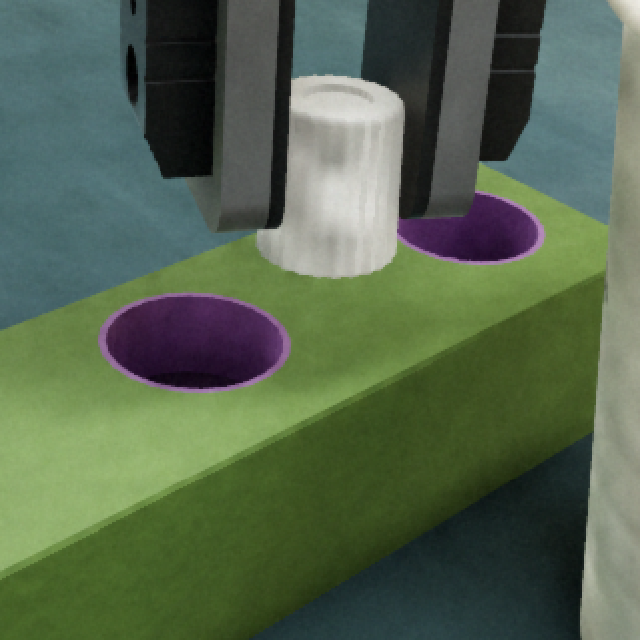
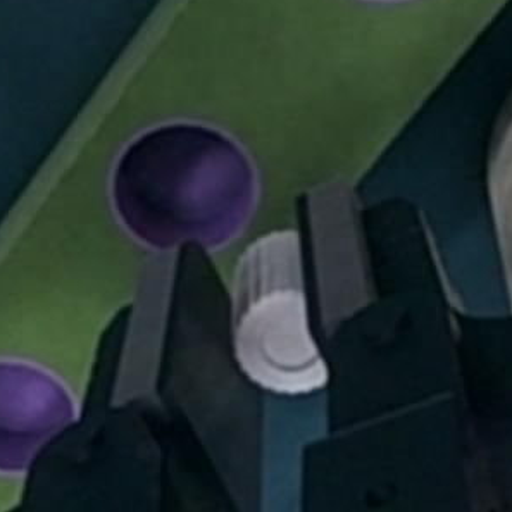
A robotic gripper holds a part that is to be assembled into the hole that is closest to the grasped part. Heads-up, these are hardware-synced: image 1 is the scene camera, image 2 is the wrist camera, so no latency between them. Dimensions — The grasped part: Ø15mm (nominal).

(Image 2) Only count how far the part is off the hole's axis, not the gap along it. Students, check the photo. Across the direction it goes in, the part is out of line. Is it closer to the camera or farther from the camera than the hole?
Farther
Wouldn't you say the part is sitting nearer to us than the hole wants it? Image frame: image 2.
No
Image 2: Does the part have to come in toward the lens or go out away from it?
in
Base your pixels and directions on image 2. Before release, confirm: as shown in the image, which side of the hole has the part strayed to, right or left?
Right
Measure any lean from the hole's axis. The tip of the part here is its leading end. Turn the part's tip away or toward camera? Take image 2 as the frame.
toward
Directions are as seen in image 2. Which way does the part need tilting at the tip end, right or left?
Left
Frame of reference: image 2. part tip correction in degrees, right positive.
-2
